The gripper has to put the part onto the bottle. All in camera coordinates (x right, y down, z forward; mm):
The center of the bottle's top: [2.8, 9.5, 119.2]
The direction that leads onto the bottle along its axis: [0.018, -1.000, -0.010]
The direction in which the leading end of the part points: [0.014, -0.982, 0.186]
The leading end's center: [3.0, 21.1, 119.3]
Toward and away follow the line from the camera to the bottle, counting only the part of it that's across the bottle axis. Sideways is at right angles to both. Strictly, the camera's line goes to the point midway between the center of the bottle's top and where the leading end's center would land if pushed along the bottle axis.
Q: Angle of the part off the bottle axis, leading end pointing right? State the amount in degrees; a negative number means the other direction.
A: -0.5

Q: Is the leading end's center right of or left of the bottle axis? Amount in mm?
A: 0.4 mm right

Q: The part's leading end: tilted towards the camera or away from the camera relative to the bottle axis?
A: away

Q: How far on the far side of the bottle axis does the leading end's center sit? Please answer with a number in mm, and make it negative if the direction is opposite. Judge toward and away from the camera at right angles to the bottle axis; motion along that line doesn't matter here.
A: 0.0
